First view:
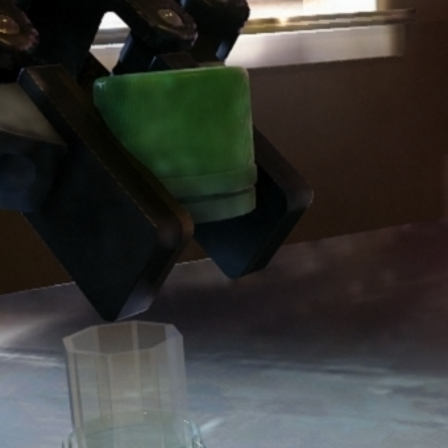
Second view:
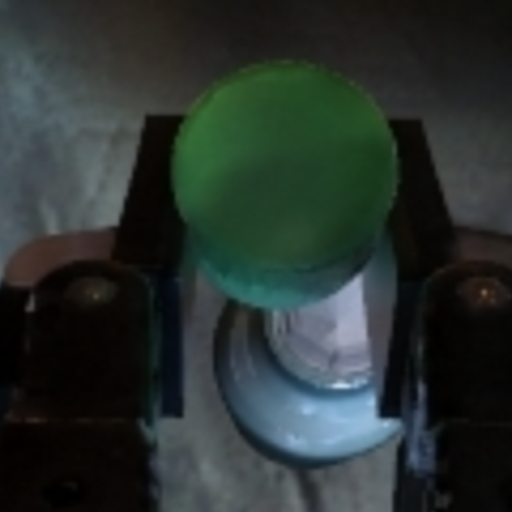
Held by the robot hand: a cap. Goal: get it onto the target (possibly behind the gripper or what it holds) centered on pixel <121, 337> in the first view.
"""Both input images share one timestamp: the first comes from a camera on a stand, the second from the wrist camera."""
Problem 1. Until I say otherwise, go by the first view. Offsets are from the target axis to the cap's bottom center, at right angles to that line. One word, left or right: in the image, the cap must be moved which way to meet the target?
left

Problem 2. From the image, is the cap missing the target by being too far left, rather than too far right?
No

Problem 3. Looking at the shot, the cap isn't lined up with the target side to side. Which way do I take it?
Left

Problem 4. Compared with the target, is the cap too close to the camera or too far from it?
Too far
